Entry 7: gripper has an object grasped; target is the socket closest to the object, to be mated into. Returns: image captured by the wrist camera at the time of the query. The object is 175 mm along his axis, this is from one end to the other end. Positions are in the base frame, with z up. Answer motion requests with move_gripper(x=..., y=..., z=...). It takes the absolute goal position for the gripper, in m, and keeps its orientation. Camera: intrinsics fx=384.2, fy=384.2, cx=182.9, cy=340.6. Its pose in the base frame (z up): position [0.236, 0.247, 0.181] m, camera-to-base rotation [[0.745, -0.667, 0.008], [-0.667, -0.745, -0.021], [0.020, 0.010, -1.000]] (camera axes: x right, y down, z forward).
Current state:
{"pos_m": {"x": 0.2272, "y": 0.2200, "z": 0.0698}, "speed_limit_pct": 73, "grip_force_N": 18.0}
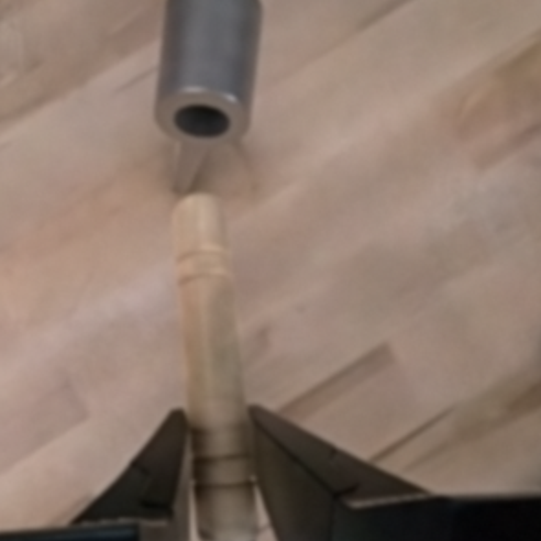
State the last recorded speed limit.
73%

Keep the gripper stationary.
move_gripper(x=0.2272, y=0.2200, z=0.0698)

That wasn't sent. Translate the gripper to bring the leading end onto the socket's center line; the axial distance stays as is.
move_gripper(x=0.2260, y=0.2213, z=0.0718)
